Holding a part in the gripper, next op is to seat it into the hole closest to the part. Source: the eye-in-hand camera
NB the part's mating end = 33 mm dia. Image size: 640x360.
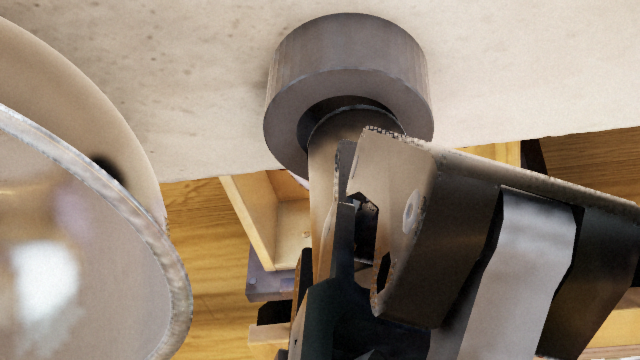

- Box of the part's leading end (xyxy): [306, 104, 407, 192]
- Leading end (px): [357, 150]
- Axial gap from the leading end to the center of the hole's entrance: 7.1 mm
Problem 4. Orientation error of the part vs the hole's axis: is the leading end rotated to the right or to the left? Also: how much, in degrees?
5° left
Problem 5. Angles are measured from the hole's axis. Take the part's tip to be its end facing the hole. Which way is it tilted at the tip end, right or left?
left
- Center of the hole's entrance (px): [348, 133]
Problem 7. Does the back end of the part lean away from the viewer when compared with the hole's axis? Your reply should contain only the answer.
No
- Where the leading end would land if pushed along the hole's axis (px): [357, 134]
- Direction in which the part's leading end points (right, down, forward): [-0.04, -0.52, 0.85]
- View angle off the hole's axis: 45°
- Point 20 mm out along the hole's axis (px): [347, 178]
